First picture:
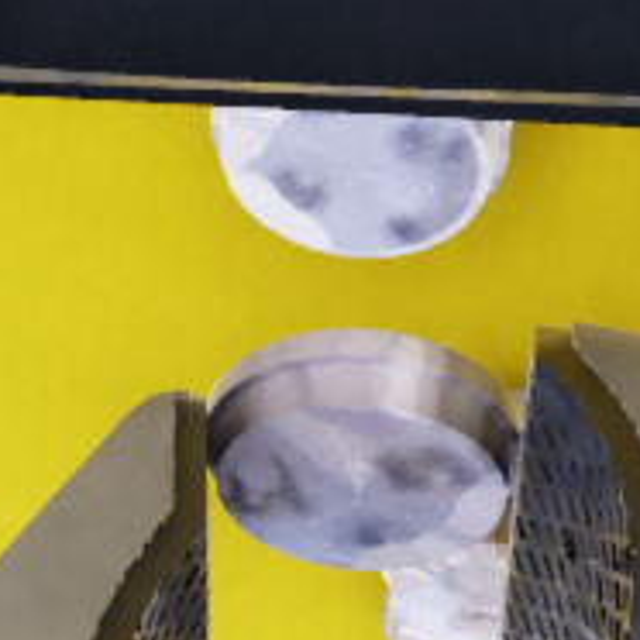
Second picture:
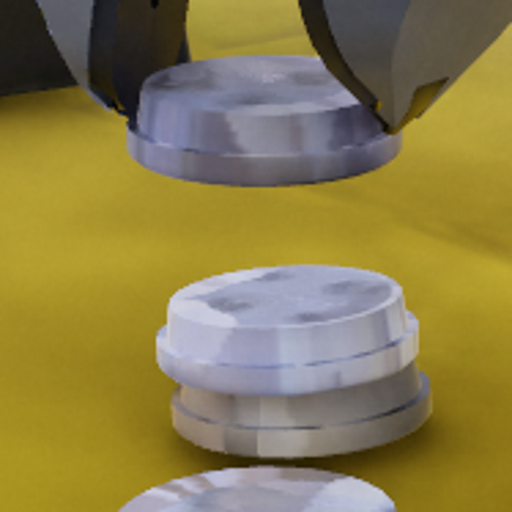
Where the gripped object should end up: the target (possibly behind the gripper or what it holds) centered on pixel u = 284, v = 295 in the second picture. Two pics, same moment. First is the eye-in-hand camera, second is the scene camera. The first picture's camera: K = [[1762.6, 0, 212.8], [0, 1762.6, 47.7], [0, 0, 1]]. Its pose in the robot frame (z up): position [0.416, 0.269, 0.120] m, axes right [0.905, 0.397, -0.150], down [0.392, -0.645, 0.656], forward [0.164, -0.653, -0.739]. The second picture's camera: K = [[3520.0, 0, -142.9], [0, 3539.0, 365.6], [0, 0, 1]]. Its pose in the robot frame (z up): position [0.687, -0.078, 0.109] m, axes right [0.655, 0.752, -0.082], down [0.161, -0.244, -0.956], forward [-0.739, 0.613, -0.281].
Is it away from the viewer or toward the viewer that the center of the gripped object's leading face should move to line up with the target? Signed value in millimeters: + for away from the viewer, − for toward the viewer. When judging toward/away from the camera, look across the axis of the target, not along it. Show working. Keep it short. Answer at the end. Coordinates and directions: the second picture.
The second picture: leading end at x=264, y=151, target at x=284, y=295
The first picture: leading end at x=362, y=424, target at x=354, y=166
Let g be the gap along the axis, d the offset away from the second picture's camera, and s the offset to the right in the second picture
s ≈ -1.3 mm
In the second picture it looks 13.6 mm out along the axis: 0.96 g + 0.27 d = 13.6
In the first picture it looks 20.8 mm out along the axis: 0.71 g - 0.65 d - 0.26 s = 20.8
Solving: g = 17.6 mm, d = -12.2 mm
Answer: 12.2
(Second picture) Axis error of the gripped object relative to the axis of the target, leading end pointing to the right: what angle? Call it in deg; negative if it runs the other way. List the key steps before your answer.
Leading end at x=264, y=151
10 mm back along its center line: x=264, y=47
If it were straight, that would be at x=259, y=47
The difference has a component of 5.0 px to the right
At about 10.74 px/mm, that's 5.0 / 10.74 = 0.5 mm
Its rear end leans asin(0.5 / 10) = 3° that way, so its leading end points to the left
Answer: -3
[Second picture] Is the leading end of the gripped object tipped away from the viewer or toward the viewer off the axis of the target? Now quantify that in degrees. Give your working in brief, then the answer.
If it were straight, the gripped object would be seen about 77° from end-on
It's seen about 75° from end-on
Its rear end leans 77 - 75 = 2° toward the viewer, so its leading end points away from the viewer
Answer: away, 2°
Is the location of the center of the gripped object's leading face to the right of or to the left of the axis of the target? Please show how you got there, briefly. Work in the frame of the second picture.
Leading end at x=264, y=151, target at x=284, y=295
Gap along the axis ≈ 17.6 mm
Pushed straight on, it lands at x=273, y=330
Its miss has a component of 13.3 px to the left
Scale that way ≈ 10.31 px/mm
Offset = 13.3 / 10.31 = 1.3 mm
Answer: left
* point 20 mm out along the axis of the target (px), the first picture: x=330, y=350
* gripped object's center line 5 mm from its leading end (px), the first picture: x=360, y=475
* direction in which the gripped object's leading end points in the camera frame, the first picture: [0.10, -0.67, 0.73]
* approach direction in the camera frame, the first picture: [0.15, -0.66, 0.74]
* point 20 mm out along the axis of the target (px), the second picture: x=275, y=97
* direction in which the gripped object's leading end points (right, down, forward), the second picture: [0.04, 0.95, 0.32]
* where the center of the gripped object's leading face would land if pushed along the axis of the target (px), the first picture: x=379, y=264
